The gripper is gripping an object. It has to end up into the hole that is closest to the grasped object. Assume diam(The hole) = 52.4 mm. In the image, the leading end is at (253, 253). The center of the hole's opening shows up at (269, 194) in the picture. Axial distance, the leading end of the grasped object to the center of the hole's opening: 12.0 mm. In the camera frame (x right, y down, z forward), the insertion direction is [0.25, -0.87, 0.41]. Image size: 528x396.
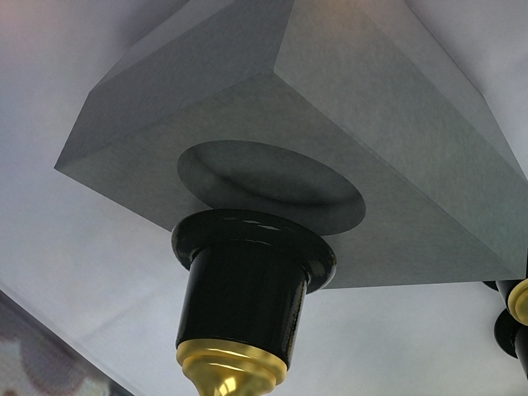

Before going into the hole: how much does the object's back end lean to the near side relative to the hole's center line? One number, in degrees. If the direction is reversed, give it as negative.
8.2
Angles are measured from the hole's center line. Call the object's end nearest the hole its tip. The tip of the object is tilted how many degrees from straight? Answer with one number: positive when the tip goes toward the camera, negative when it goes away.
-8.2°
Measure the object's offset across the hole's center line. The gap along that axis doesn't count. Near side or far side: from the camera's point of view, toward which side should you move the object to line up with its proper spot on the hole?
Near side
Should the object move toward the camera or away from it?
toward
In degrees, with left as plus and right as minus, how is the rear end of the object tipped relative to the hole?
-3.9°
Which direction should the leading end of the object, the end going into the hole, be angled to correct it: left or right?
right
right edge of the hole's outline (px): (362, 220)
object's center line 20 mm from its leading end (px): (240, 318)
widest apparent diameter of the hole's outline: 195 px
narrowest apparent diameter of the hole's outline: 83 px
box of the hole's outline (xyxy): [177, 140, 365, 236]
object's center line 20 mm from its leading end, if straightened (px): (234, 320)
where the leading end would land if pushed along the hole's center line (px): (263, 217)
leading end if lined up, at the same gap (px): (258, 233)
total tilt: 9.1°
